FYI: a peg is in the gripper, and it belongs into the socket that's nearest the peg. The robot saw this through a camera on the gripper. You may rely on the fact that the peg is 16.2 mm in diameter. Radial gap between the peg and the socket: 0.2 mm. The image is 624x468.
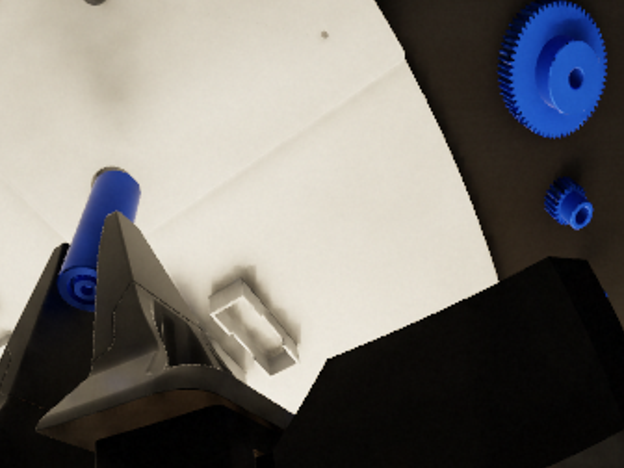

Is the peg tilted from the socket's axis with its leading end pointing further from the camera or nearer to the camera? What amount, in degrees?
6° nearer
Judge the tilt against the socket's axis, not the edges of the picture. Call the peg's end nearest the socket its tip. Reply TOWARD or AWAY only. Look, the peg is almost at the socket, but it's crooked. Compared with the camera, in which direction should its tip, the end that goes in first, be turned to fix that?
AWAY
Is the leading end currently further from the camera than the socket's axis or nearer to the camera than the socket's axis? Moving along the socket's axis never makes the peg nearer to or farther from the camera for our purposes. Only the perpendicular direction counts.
nearer
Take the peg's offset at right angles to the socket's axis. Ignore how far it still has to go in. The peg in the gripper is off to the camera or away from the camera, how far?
To the camera, 10.2 mm.
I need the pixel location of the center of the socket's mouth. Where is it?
[112, 186]
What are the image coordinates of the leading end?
[116, 190]
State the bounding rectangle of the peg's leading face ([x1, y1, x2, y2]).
[93, 169, 141, 211]
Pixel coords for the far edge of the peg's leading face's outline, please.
[111, 210]
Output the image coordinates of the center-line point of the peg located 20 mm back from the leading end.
[106, 225]
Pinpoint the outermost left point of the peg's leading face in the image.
[93, 184]
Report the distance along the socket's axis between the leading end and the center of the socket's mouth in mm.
22.8 mm
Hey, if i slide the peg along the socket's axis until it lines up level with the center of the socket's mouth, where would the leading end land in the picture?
[123, 164]
